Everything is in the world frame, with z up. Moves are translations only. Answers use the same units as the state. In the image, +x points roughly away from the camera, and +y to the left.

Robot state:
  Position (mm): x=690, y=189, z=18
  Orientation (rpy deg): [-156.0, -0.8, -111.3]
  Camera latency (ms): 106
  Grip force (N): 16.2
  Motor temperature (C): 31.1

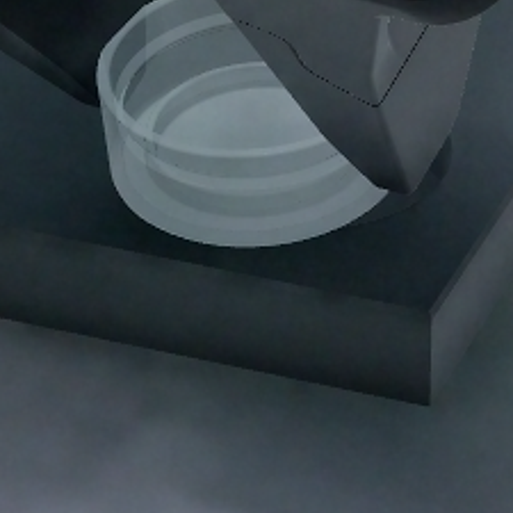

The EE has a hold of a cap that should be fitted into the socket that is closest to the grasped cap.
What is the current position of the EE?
x=690, y=189, z=18
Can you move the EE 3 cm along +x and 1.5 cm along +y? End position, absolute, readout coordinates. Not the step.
x=720, y=204, z=18
